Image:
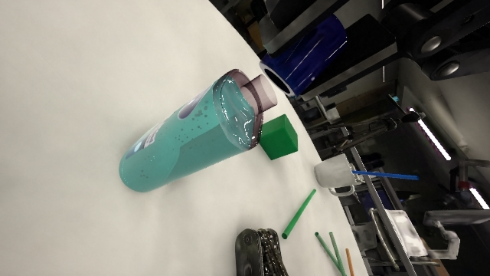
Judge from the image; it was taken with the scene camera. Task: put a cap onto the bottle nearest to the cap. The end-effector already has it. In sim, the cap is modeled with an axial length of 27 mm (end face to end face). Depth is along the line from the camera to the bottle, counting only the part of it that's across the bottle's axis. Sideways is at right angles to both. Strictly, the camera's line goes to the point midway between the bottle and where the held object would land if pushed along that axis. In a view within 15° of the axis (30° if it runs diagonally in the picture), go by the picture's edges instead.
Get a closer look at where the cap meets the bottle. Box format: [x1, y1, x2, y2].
[210, 0, 390, 180]
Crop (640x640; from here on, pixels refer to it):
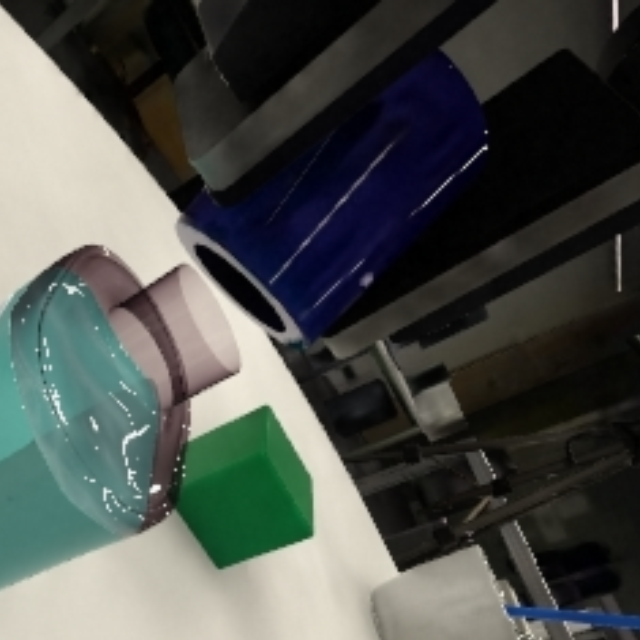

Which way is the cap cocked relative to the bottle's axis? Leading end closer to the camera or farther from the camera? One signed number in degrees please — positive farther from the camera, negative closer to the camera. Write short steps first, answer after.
If it were straight, the cap would be seen about 79° from end-on
It's seen about 101° from end-on
Its rear end leans 101 - 79 = 22° farther from the camera, so its leading end points closer to the camera
Answer: -22

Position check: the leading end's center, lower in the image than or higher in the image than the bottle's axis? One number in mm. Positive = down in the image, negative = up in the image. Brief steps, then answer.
Leading end at [239, 289], bottle at [142, 358]
Gap along the axis ≈ 14.8 mm
Pushed straight on, it lands at [141, 347]
Its miss has a component of 10.6 px up in the image
Scale that way ≈ 7.63 px/mm
Offset = 10.6 / 7.63 = 1.4 mm
Answer: -1.4

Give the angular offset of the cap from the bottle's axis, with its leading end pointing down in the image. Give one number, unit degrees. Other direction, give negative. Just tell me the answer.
18

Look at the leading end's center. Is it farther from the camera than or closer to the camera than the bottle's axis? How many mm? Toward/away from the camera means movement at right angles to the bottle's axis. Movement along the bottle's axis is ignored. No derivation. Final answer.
farther, 1.4 mm

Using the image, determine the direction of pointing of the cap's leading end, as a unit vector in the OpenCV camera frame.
[-0.67, 0.72, 0.17]

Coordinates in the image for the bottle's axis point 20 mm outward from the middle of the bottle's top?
[282, 277]
